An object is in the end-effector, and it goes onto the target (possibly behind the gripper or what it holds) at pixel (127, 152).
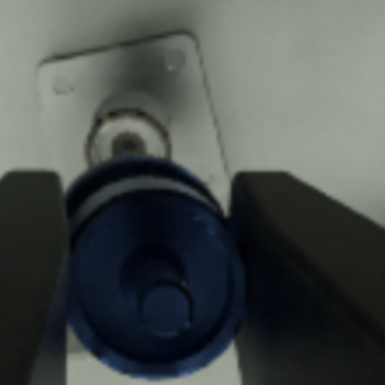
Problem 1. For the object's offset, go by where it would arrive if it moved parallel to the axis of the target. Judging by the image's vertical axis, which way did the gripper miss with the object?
Down
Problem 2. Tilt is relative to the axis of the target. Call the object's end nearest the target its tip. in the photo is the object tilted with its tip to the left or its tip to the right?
left
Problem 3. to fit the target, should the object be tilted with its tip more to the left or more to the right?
right
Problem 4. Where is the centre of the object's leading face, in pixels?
(137, 243)
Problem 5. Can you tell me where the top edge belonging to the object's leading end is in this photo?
(137, 153)
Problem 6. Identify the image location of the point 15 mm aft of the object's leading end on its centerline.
(155, 284)
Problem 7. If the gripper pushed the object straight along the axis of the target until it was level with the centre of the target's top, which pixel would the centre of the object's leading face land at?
(141, 189)
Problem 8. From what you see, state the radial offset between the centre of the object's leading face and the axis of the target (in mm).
3.7
